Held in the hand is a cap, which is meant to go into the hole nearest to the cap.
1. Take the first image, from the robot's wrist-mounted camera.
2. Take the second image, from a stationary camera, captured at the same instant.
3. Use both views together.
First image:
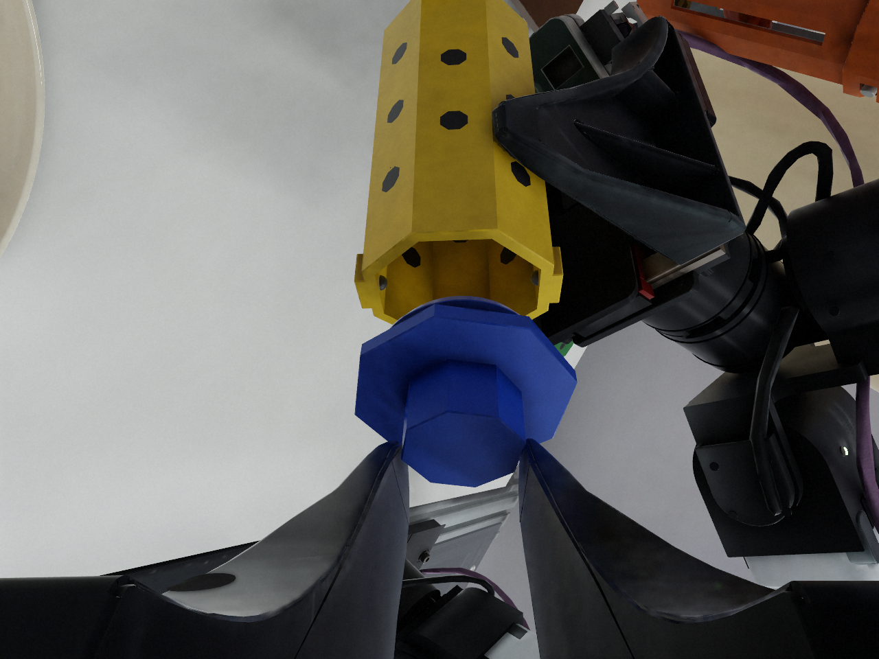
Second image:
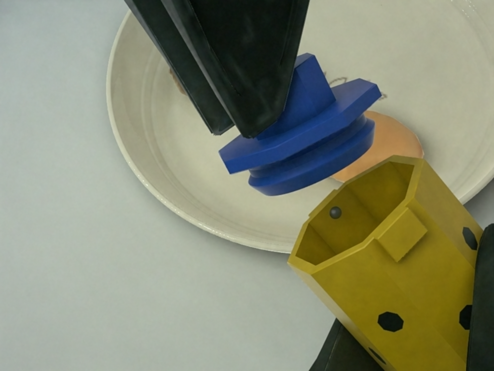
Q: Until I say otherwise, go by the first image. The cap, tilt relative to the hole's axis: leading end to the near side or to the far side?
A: far side
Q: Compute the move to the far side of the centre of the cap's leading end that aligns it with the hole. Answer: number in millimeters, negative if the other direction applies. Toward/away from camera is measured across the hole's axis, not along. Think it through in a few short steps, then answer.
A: The first image: leading end at (462, 351), hole at (458, 293)
The second image: leading end at (317, 165), hole at (353, 211)
Let g be the gap along the axis, d the offset away from the first image's camera, and s the offset to the right in the first image
s ≈ 0.8 mm
In the first image it looks 13.8 mm out along the axis: 0.81 g + 0.59 d = 13.8
In the second image it looks 0.8 mm across the axis (right is positive): -0.98 d + 0.19 s = 0.8
Solving: g = 17.5 mm, d = -0.7 mm
Answer: 0.7
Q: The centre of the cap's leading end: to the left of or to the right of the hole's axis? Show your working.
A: Leading end at (462, 351), hole at (458, 293)
Gap along the axis ≈ 17.6 mm
Pushed straight in, it lands at (461, 291)
Its miss has a component of 3.2 px right
Scale that way ≈ 4.0 px/mm
Offset = 3.2 / 4.0 = 0.8 mm
Answer: right
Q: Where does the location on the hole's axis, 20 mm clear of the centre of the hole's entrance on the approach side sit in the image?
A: (459, 362)
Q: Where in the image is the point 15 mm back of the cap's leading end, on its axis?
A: (462, 400)
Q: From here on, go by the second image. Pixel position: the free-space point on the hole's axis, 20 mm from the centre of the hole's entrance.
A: (309, 161)
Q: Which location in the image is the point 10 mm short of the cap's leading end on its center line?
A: (302, 134)
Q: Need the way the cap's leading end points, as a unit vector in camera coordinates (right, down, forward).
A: [0.45, 0.87, 0.22]
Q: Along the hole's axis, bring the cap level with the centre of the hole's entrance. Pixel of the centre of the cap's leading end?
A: (356, 210)
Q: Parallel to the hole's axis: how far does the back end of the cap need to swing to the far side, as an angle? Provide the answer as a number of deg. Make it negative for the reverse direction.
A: -3
